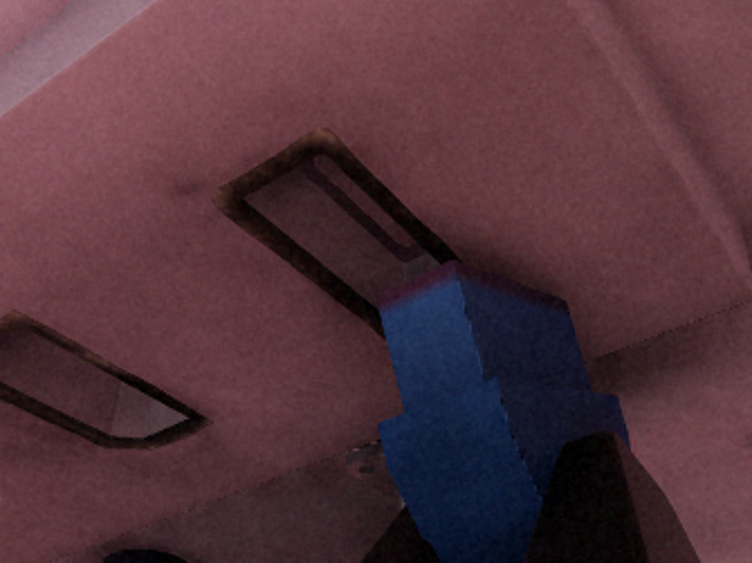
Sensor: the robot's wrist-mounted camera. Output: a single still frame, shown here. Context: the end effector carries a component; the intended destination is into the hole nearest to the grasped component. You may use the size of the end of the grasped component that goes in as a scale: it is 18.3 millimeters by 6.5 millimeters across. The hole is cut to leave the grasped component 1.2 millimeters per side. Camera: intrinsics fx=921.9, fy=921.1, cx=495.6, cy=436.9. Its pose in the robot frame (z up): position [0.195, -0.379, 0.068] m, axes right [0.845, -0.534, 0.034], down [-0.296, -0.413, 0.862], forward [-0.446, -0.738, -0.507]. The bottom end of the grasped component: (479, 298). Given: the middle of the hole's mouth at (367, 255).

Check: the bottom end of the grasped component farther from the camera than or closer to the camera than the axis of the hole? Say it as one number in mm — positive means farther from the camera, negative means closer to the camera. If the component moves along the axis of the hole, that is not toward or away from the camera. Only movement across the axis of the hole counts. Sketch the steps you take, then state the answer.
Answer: Leading end at (479, 298), hole at (367, 255)
Gap along the axis ≈ 7.6 mm
Pushed straight in, it lands at (477, 223)
Its miss has a component of 35.0 px closer to the camera
Scale that way ≈ 8.53 px/mm
Offset = 35.0 / 8.53 = 4.1 mm
Answer: -4.1

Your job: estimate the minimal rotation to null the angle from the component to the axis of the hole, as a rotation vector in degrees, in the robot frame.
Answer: [-25, 0, 0]

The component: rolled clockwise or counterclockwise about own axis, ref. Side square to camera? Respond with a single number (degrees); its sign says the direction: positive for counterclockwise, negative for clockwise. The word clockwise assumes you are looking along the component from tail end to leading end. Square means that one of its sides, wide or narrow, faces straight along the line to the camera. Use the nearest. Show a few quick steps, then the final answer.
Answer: Across its leading end, its midline runs from (444, 313) to (516, 282)
Square to the camera, that would run from (438, 309) to (521, 286)
So it's rolled about 26° counterclockwise
Answer: 26

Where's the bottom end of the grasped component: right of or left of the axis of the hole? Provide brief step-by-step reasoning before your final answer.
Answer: Leading end at (479, 298), hole at (367, 255)
Gap along the axis ≈ 7.6 mm
Pushed straight in, it lands at (477, 223)
Its miss has a component of 109.6 px right
Scale that way ≈ 12.38 px/mm
Offset = 109.6 / 12.38 = 8.9 mm
Answer: right

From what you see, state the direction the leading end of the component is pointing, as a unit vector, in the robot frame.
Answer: [0.00, 0.42, -0.91]

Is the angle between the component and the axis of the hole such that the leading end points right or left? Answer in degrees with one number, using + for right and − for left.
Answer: -15

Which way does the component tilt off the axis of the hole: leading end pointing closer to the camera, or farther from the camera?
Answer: closer

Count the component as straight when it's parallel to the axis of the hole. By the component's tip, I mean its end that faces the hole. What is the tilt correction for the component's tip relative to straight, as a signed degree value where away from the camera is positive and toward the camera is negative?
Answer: +20°
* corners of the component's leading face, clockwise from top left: (374, 296), (452, 259), (566, 300), (500, 327)
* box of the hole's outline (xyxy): [235, 150, 481, 335]
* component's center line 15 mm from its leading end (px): (531, 489)
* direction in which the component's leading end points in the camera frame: [-0.26, -0.95, 0.15]
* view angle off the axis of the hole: 48°
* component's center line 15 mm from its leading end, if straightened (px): (485, 473)
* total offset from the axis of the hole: 9.8 mm
